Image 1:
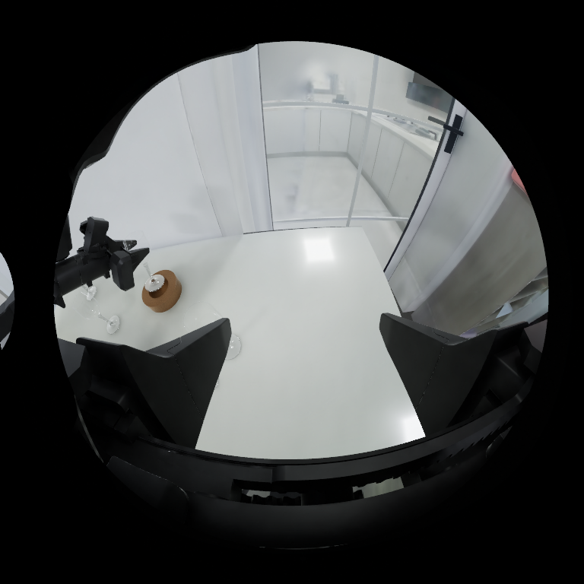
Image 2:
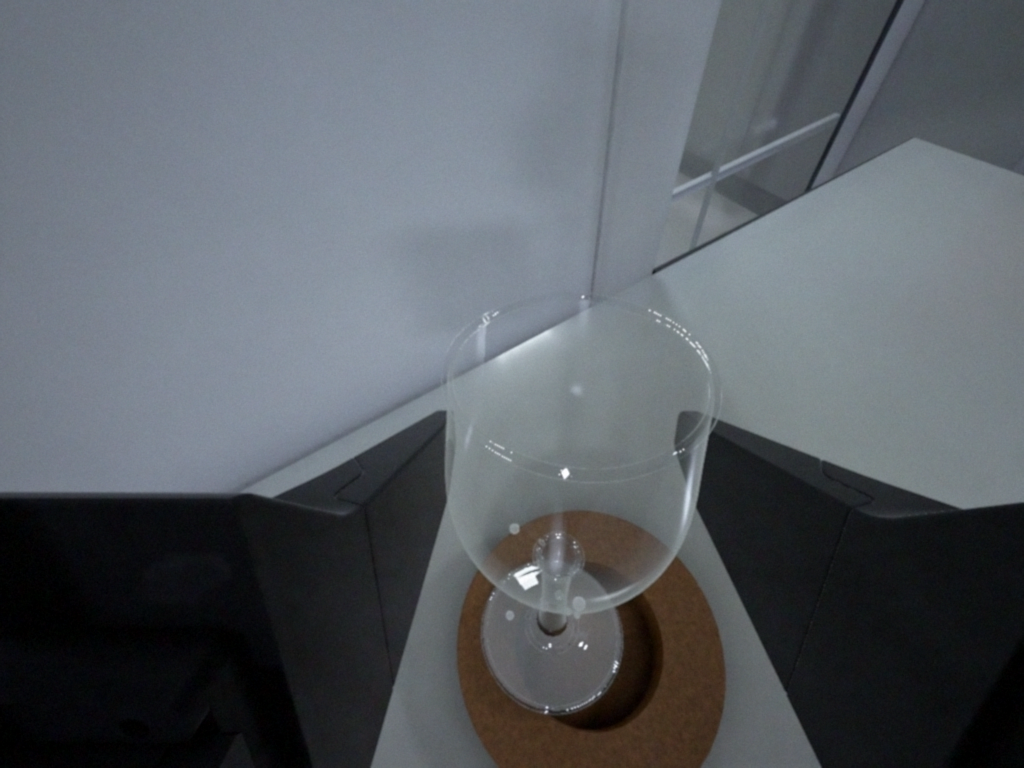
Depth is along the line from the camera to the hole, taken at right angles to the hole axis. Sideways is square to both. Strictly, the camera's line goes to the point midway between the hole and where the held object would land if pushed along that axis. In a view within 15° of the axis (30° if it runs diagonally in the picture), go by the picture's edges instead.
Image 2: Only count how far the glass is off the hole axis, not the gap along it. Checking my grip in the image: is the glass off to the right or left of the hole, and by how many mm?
Left, 14.4 mm

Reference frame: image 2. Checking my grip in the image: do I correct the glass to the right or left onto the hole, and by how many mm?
Right, 14.4 mm

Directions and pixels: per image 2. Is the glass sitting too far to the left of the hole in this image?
Yes

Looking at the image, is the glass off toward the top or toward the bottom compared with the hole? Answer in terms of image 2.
It's off toward the top of the image.

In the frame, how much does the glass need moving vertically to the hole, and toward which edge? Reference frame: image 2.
2.6 mm, toward the bottom edge

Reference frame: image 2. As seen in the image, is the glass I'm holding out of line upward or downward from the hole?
upward

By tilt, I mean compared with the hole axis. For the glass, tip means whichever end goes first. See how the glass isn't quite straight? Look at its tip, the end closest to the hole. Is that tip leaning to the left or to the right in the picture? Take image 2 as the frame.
Left

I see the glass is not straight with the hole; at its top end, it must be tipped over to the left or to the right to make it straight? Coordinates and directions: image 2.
It must be tipped to the left.

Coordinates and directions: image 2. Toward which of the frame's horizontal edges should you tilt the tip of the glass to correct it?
Toward the top edge

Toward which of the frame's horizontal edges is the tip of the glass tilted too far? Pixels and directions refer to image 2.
Toward the bottom edge
